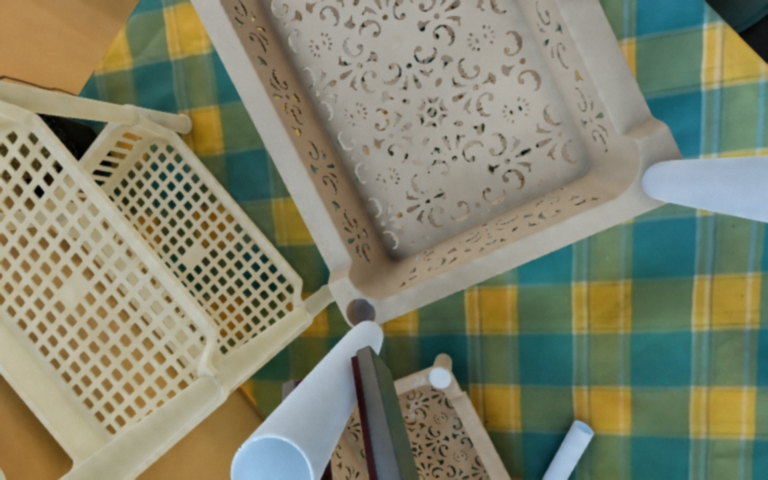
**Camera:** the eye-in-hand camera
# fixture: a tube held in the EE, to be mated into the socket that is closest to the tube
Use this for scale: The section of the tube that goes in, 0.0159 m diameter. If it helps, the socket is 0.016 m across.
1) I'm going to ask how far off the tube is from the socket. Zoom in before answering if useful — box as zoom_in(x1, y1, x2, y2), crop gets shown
zoom_in(280, 240, 460, 420)
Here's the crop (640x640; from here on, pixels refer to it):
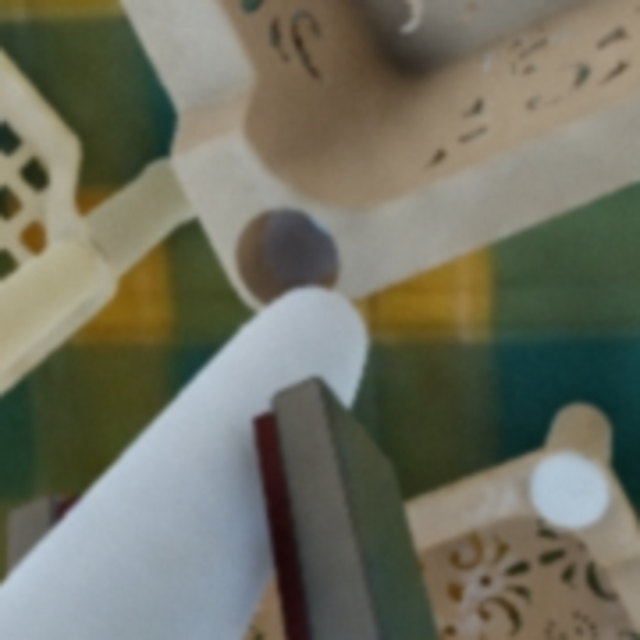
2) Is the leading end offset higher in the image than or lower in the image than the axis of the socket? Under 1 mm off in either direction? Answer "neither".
lower
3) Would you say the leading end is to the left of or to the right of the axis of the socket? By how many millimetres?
right, 8.8 mm
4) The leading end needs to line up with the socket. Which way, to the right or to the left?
left
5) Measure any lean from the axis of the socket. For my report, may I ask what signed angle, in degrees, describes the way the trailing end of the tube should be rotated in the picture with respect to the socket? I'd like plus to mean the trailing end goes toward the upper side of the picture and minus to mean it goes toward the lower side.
-8.8°
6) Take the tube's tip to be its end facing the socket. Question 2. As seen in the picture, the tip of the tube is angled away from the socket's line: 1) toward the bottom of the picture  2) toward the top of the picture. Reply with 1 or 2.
1
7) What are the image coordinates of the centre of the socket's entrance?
(287, 260)
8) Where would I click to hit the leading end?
(313, 340)
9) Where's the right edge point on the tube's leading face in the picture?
(368, 344)
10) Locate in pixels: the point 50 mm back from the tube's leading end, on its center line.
(235, 456)
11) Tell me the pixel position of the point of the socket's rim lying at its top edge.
(286, 207)
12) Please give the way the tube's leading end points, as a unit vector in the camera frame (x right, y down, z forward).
[0.12, -0.01, 0.99]
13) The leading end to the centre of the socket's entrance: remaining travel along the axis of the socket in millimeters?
16.8 mm
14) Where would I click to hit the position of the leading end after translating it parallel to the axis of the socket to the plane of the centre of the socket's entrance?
(344, 297)
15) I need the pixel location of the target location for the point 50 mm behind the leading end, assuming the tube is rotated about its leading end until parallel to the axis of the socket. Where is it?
(186, 522)
